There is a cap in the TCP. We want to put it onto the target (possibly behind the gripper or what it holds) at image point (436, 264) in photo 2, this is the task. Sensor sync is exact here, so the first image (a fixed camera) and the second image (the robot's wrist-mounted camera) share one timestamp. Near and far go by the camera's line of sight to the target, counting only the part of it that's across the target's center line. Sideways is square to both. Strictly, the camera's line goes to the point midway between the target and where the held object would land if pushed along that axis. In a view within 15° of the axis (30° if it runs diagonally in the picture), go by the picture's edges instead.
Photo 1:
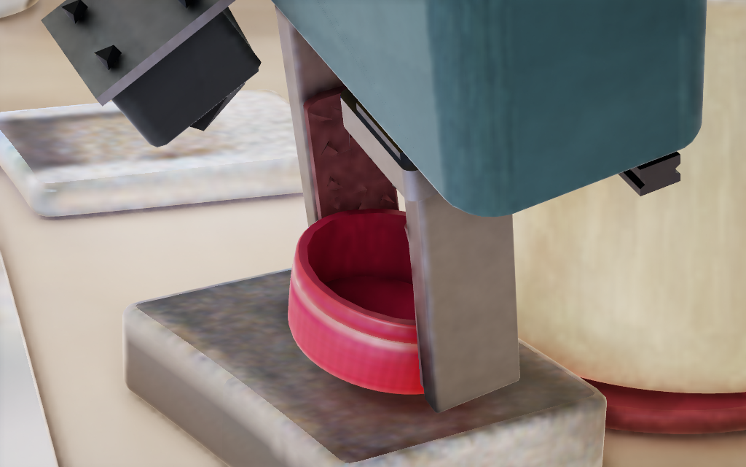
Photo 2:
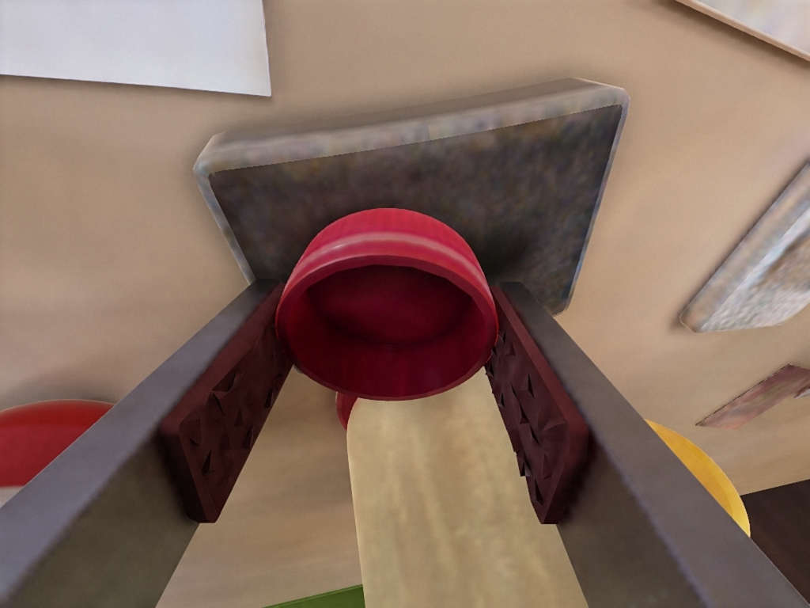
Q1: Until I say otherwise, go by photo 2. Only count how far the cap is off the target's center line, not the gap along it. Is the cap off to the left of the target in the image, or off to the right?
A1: It's off to the left.
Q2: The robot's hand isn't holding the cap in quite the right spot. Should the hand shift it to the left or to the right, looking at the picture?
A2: It should shift it to the right.
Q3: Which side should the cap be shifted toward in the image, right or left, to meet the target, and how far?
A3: Right, 11.7 mm
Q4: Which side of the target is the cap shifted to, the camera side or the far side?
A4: The camera side, 5.5 mm.
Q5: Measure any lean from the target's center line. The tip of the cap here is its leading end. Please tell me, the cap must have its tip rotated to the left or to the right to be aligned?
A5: To the left.
